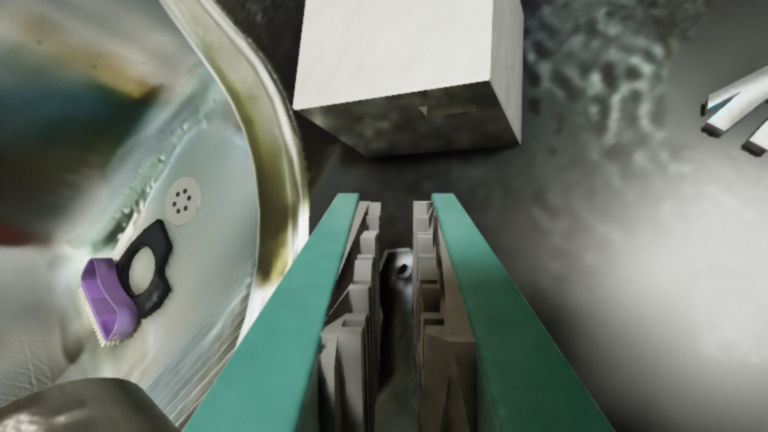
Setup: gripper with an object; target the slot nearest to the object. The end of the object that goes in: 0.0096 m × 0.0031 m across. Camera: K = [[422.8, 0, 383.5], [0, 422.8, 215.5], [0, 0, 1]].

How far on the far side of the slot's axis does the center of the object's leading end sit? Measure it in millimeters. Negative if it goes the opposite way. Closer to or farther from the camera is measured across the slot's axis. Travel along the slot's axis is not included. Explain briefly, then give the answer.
Leading end at [403, 248], slot at [448, 108]
Gap along the axis ≈ 30.3 mm
Pushed straight in, it lands at [413, 102]
Its miss has a component of 5.3 px to the near side
Scale that way ≈ 2.11 px/mm
Offset = 5.3 / 2.11 = 2.5 mm
Final answer: -2.5
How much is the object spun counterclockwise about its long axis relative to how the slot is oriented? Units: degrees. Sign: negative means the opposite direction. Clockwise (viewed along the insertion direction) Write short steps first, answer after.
Across its leading end, its midline runs from [385, 247] to [420, 249]
Matched to the slot, that would run from [387, 246] to [419, 250]
So it's rolled about 38° clockwise
Final answer: -38
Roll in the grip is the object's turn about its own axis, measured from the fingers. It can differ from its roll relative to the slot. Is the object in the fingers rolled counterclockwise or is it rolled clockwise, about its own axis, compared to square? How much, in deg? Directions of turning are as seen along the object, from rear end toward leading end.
12° clockwise
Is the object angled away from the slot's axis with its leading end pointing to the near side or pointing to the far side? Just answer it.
Near side
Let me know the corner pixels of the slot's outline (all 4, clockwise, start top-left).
[418, 107], [471, 100], [478, 110], [426, 116]
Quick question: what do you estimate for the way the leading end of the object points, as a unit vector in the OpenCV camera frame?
[0.07, -1.00, -0.07]
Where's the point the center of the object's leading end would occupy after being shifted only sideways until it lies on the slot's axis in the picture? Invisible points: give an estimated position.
[440, 252]
